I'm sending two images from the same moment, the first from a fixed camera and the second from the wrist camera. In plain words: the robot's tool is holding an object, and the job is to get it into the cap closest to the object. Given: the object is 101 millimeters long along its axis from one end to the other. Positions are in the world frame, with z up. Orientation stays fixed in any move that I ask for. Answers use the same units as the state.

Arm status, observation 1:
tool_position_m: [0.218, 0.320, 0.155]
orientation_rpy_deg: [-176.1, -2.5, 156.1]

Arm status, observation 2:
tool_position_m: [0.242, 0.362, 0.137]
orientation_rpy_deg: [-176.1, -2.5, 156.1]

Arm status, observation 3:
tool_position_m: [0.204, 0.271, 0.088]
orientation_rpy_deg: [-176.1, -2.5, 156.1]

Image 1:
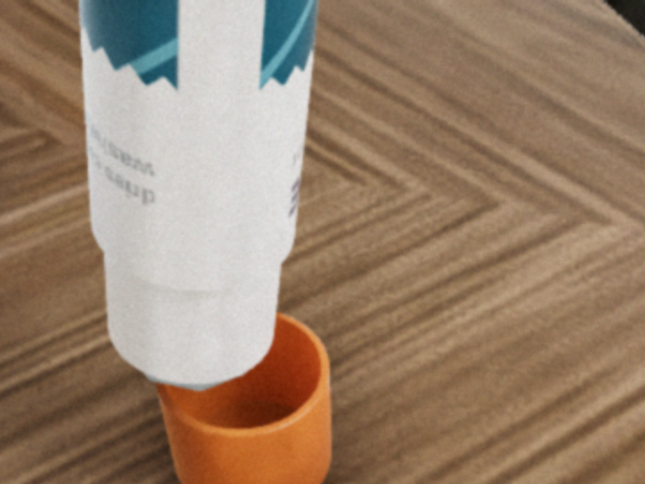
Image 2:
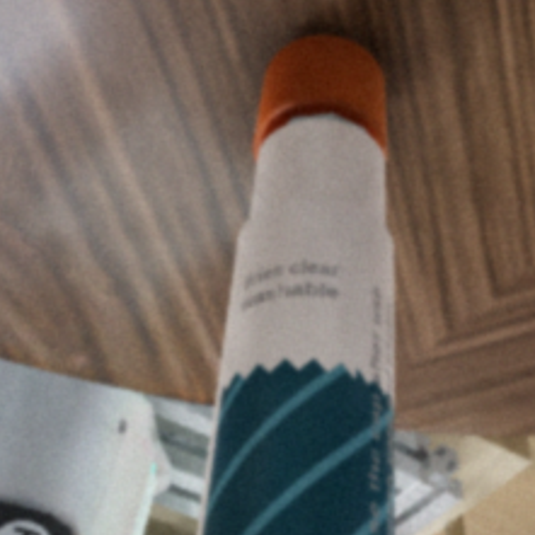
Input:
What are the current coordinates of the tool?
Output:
[0.204, 0.271, 0.088]

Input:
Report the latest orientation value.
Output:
[-176.1, -2.5, 156.1]
